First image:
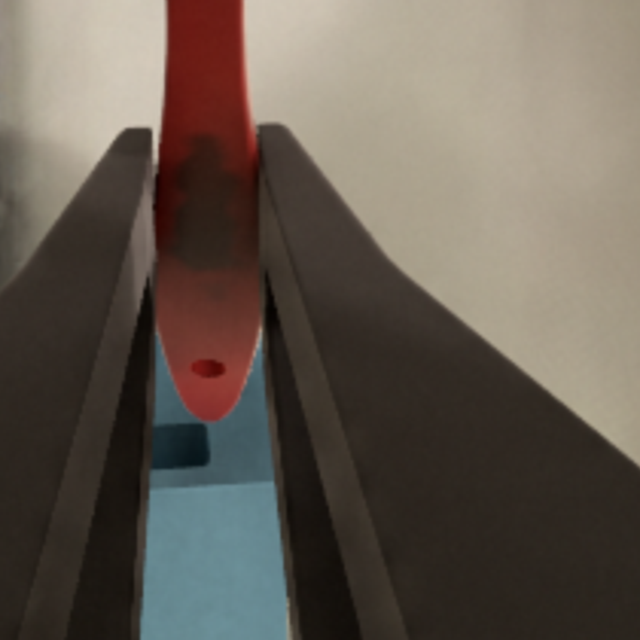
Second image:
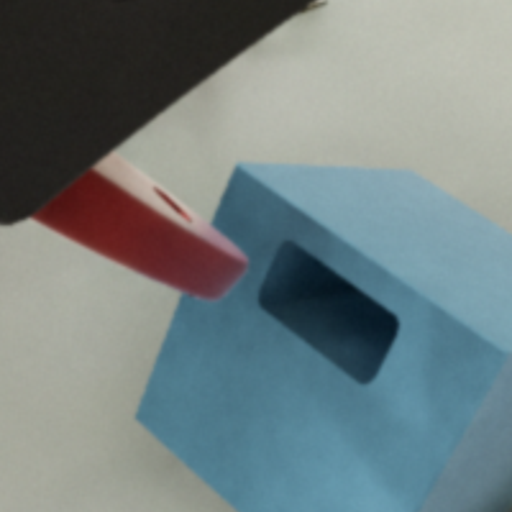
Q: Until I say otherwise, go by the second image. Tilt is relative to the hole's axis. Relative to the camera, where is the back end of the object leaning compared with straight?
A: Toward the camera

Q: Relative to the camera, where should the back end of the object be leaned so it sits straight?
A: Away from the camera

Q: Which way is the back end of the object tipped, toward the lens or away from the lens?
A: Toward the lens

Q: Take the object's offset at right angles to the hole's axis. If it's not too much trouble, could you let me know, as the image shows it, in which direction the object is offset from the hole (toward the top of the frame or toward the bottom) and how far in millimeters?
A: Toward the top of the frame, 4.8 mm

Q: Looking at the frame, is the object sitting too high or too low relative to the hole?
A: Too high

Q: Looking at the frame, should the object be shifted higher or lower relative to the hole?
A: Lower

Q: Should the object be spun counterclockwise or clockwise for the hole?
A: Counterclockwise

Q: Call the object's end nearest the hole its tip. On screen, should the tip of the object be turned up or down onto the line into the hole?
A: up

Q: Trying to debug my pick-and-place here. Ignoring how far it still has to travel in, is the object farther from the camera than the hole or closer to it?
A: Farther

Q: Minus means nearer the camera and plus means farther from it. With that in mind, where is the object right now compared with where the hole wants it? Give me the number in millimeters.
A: +6.4 mm
